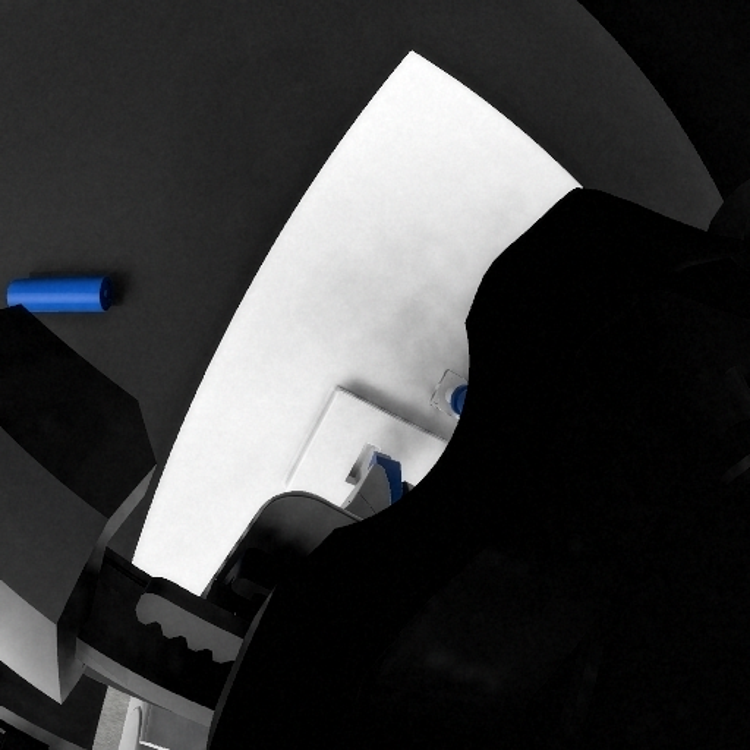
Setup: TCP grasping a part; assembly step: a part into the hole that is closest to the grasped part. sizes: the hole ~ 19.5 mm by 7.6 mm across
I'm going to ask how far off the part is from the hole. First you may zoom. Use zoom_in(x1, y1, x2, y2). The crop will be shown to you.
zoom_in(300, 400, 450, 550)
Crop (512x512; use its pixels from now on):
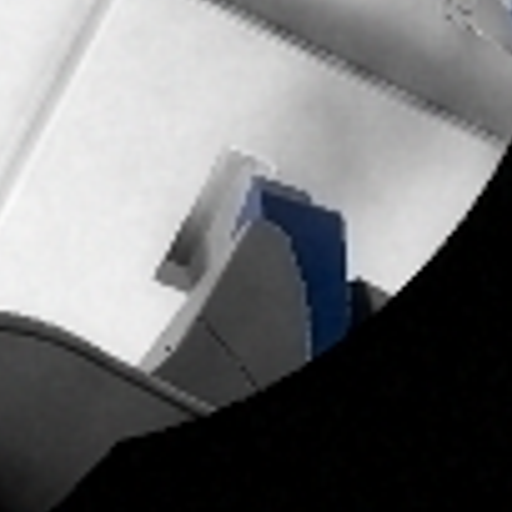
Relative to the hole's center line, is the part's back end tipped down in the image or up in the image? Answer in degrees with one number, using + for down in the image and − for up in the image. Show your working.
Leading end at (253, 255)
10 mm back along its center line: (266, 289)
If it were straight, that would be at (278, 291)
The difference has a component of 3.6 px up in the image
At about 8.35 px/mm, that's 3.6 / 8.35 = 0.4 mm
Its back end leans asin(0.4 / 10) = 2° that way, so its leading end points down in the image
Final answer: -2
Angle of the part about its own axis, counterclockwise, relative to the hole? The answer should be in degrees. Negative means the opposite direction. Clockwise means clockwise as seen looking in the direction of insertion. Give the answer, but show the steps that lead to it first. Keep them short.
Across its leading end, its midline runs from (227, 247) to (279, 263)
Matched to the hole, that would run from (228, 243) to (277, 266)
So it's rolled about 9° counterclockwise
Final answer: 9
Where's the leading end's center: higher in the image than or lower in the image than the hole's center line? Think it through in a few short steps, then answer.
Leading end at (253, 255), hole at (215, 224)
Gap along the axis ≈ 14.5 mm
Pushed straight in, it lands at (222, 209)
Its miss has a component of 14.3 px up in the image
Scale that way ≈ 7.42 px/mm
Offset = 14.3 / 7.42 = 1.9 mm
Final answer: Higher
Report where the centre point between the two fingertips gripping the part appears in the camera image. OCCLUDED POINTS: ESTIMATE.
(279, 286)
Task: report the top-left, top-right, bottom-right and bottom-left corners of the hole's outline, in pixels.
(226, 145), (278, 169), (204, 300), (152, 279)
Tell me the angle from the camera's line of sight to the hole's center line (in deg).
26°
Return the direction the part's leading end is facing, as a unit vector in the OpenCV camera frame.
[-0.14, -0.12, 0.98]
